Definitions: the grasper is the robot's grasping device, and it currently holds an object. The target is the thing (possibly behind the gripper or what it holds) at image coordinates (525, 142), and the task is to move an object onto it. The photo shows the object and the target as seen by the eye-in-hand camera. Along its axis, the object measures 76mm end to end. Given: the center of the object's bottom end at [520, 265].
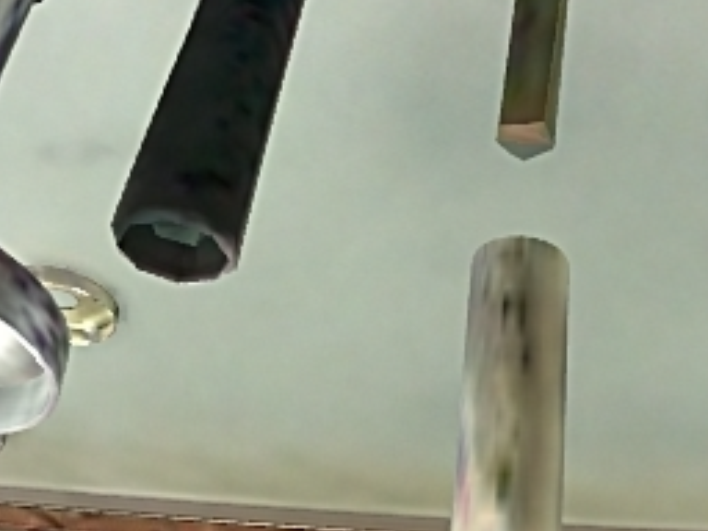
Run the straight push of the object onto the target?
No. Tilt the object's back end 4° away from the camera, pivoting on its leading end. Shift the object 1.8 mm away from the camera. Then push it straight on.
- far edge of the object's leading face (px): [518, 293]
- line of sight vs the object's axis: 54°
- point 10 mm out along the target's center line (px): [521, 200]
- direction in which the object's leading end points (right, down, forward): [0.06, -0.88, 0.47]
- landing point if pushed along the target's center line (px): [529, 134]
